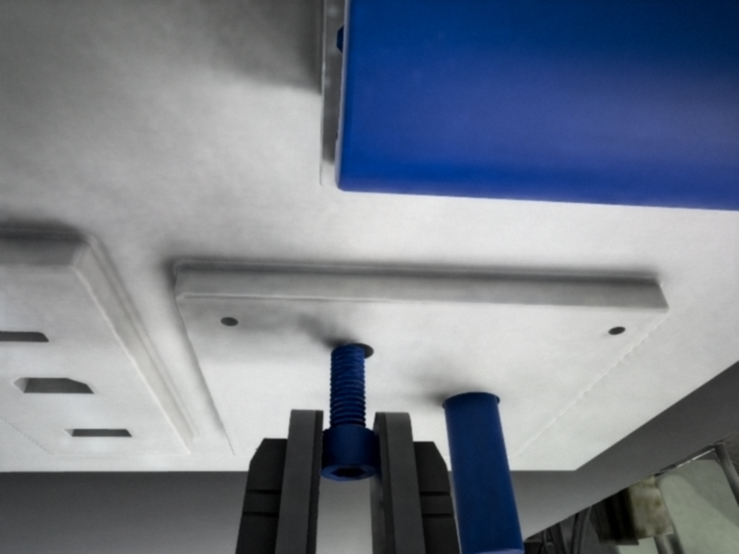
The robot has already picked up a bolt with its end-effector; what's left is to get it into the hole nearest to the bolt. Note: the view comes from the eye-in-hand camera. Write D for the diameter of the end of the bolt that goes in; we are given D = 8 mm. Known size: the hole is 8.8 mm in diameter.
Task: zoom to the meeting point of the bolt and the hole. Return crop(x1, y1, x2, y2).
crop(250, 300, 480, 530)
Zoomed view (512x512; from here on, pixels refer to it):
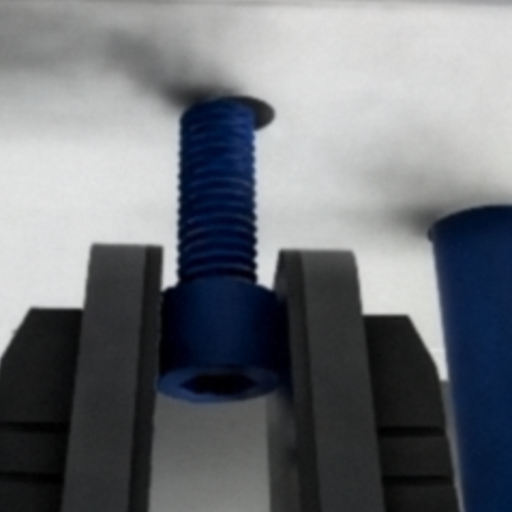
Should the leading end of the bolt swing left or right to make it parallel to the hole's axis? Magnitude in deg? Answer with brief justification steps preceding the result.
Leading end at [217, 116]
20 mm back along its center line: [217, 299]
If it were straight, that would be at [217, 299]
The difference has a component of 0.3 px left
At about 10.21 px/mm, that's 0.3 / 10.21 = 0.0 mm
Its rear end leans asin(0.0 / 20) = 0° that way
Answer: 0°
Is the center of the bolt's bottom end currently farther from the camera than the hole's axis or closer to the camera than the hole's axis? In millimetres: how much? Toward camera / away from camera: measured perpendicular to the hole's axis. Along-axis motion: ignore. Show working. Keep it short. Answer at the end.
Leading end at [217, 116], hole at [233, 116]
Gap along the axis ≈ 1.6 mm
Pushed straight in, it lands at [217, 103]
Its miss has a component of 12.7 px closer to the camera
Scale that way ≈ 4.28 px/mm
Offset = 12.7 / 4.28 = 3.0 mm
Answer: 3.0 mm closer
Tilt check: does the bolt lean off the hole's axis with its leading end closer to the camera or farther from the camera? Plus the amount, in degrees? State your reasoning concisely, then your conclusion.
Leading end at [217, 116]
20 mm back along its center line: [217, 299]
If it were straight, that would be at [217, 299]
The difference has a component of 0.7 px closer to the camera
At about 3.44 px/mm, that's 0.7 / 3.44 = 0.2 mm
Its rear end leans asin(0.2 / 20) = 1° that way, so its leading end points farther from the camera
Answer: 1° farther
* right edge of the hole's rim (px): [274, 115]
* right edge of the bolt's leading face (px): [254, 116]
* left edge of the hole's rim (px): [193, 116]
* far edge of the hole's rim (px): [233, 134]
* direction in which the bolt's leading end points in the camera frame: [-0.03, -0.80, 0.59]
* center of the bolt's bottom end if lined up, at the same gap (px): [234, 129]
